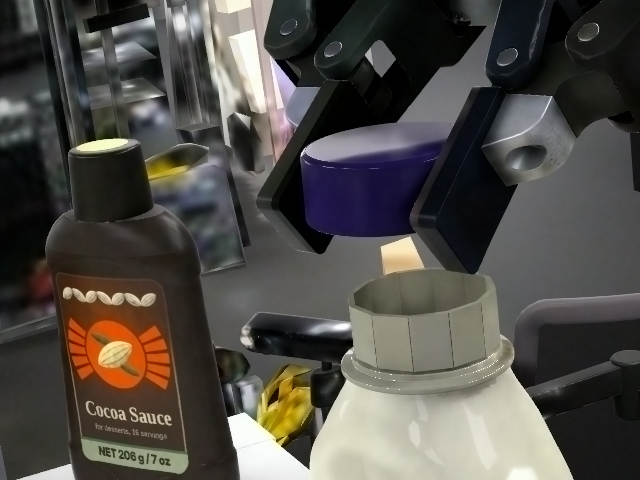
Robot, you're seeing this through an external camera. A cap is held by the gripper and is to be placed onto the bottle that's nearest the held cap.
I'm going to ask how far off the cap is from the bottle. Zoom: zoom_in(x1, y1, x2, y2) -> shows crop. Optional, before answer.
zoom_in(260, 120, 580, 440)
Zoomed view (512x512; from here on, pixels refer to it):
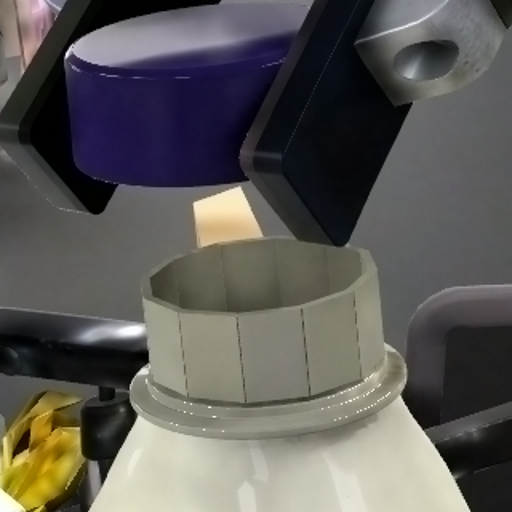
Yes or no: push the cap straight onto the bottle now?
No. Move the cap 4.4 mm right and 2.7 mm toward the camera. Then guide it straight on.
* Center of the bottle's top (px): (257, 273)
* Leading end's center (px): (213, 147)
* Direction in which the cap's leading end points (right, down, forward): [0.12, 0.95, 0.29]
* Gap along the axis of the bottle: 19.1 mm
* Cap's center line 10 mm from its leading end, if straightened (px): (206, 81)
